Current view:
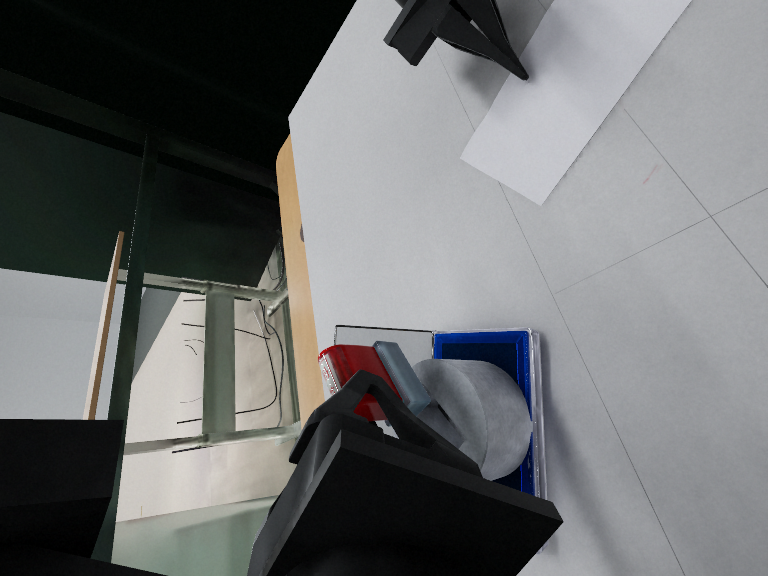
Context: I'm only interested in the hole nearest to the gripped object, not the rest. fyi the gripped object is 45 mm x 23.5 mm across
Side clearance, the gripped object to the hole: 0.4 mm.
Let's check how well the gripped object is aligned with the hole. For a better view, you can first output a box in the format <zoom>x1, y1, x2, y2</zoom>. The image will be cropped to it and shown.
<zoom>270, 190, 560, 480</zoom>
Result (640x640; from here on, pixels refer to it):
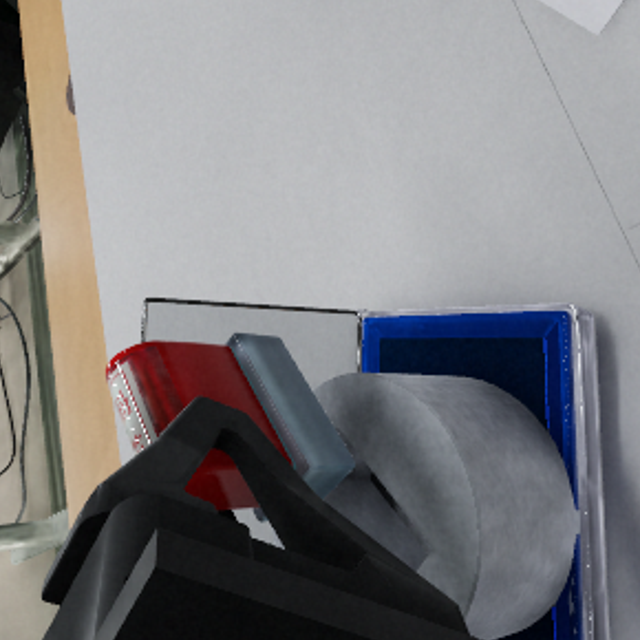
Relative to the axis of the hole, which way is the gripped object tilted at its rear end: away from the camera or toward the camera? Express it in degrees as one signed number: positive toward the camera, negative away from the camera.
3
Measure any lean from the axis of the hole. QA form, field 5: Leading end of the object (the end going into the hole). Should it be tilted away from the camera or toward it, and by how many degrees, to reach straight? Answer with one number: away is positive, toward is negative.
-3°
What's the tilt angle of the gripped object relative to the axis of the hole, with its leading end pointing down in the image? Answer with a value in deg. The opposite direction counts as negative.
0
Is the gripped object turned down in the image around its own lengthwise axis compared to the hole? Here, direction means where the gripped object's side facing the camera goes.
Yes
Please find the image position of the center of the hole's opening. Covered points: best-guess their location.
(360, 513)
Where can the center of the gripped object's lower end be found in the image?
(291, 422)
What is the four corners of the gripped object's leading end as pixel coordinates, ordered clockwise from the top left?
(279, 334), (357, 464), (305, 519), (236, 387)
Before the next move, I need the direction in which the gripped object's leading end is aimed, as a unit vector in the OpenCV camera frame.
[0.73, 0.17, 0.66]
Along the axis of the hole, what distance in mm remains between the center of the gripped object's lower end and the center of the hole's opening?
24.8 mm
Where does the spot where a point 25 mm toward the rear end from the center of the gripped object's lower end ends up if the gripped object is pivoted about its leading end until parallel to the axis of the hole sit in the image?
(222, 423)
